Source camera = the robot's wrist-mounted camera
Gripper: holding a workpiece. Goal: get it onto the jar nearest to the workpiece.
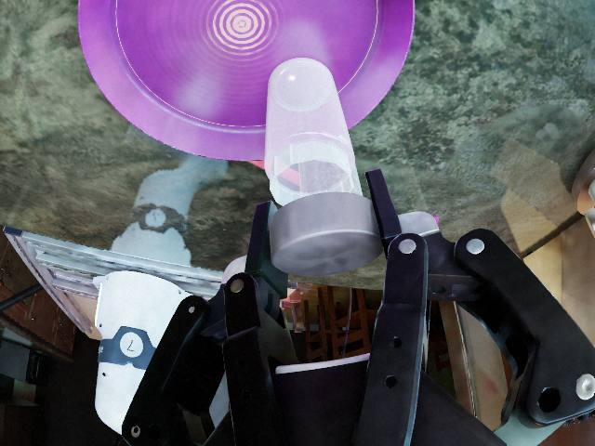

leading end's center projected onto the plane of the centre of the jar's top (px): (319, 183)
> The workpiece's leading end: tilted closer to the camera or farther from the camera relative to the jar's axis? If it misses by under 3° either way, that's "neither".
closer
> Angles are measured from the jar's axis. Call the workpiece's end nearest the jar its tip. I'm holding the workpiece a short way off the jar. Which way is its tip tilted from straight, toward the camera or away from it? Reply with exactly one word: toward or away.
toward
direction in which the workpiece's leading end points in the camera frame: [-0.10, -0.88, 0.47]
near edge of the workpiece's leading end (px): (321, 192)
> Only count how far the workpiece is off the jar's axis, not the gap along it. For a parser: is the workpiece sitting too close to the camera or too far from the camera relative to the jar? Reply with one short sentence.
It is too close to the camera.
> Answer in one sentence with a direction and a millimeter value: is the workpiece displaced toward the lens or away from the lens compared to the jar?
It is displaced 2.3 mm toward the lens.
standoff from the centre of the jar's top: 20.0 mm
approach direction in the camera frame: [-0.05, -0.83, 0.56]
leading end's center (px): (323, 222)
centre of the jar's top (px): (312, 188)
